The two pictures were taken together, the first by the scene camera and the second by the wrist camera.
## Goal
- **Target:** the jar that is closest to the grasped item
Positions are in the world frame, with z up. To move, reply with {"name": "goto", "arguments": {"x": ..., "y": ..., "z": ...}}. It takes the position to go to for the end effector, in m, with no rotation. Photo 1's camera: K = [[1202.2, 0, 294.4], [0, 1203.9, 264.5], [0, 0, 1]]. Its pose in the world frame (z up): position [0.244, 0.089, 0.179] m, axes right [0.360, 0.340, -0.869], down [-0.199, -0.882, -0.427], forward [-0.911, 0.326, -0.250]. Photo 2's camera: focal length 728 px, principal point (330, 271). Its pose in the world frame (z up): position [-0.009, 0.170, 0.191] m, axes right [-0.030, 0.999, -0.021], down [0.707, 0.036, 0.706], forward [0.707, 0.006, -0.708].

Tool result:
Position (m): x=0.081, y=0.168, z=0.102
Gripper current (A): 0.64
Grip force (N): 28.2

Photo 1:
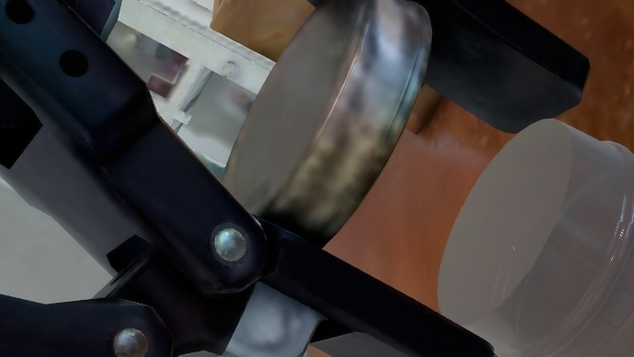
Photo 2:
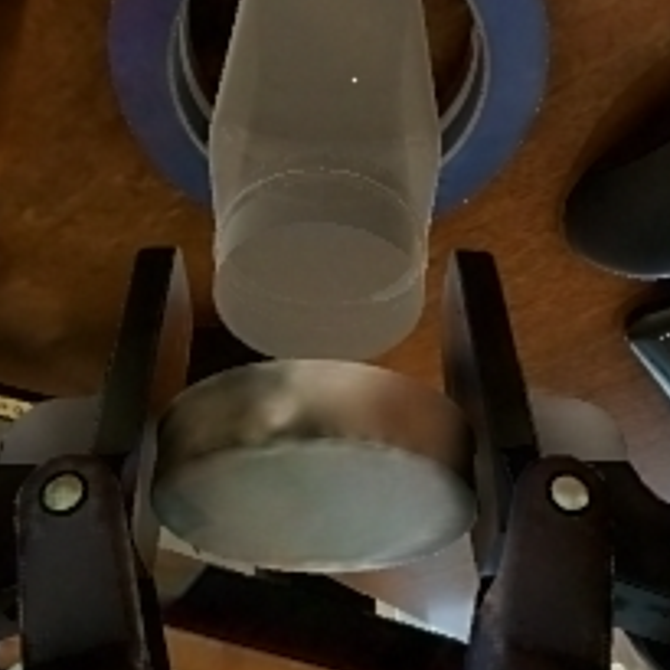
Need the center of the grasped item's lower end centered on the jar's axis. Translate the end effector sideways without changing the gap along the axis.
{"name": "goto", "arguments": {"x": 0.081, "y": 0.167, "z": 0.102}}
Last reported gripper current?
0.64 A
